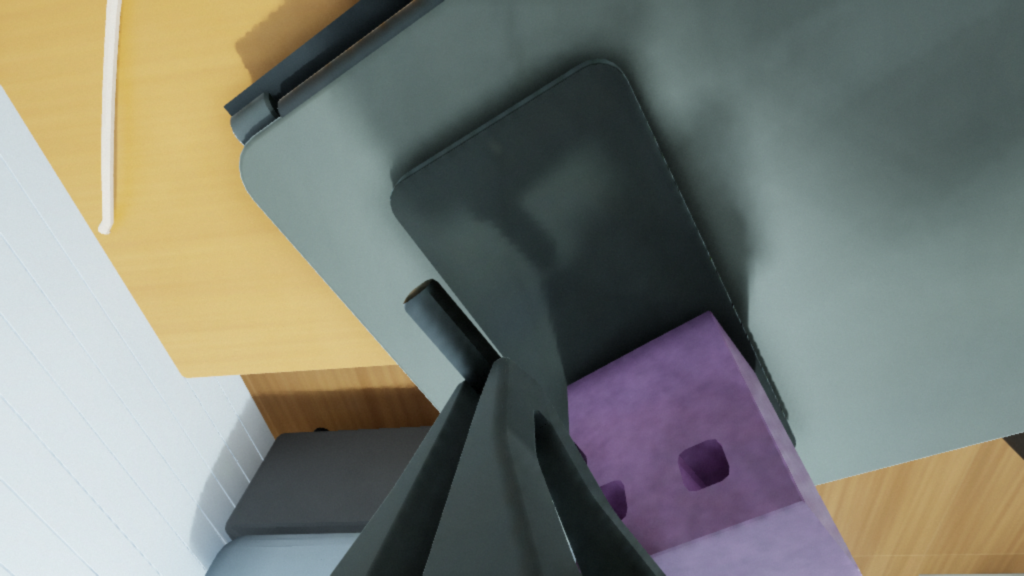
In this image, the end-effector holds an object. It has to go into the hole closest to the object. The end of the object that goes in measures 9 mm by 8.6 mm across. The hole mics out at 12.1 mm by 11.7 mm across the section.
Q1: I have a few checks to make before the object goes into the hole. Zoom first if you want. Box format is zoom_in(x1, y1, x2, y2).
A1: zoom_in(530, 446, 660, 576)
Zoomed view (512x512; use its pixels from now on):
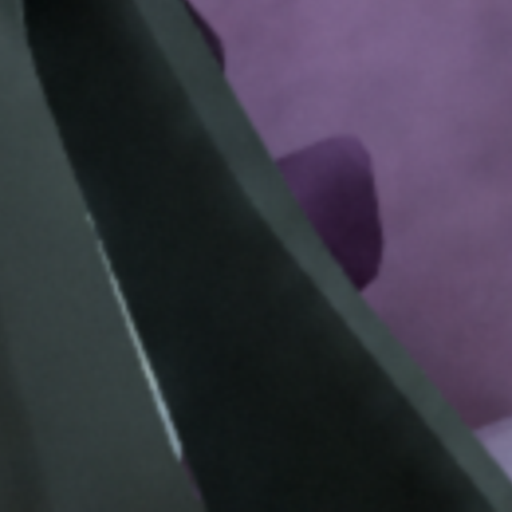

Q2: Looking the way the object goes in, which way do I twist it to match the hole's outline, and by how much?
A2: Clockwise, 4°

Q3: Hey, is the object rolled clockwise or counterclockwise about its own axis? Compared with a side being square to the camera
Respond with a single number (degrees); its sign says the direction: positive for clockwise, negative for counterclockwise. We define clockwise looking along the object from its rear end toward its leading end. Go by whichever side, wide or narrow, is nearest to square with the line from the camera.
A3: 27

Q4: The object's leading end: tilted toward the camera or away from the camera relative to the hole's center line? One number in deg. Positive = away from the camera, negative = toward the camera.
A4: -8

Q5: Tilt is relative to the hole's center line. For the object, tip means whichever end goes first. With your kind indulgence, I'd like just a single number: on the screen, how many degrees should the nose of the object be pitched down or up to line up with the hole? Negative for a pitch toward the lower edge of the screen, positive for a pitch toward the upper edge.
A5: +5°
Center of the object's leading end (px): [176, 107]
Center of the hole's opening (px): [301, 230]
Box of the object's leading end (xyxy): [122, 42, 232, 174]
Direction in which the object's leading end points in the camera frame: [0.61, 0.76, 0.23]
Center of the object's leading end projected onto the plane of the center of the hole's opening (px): [300, 223]
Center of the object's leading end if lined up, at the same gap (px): [176, 114]
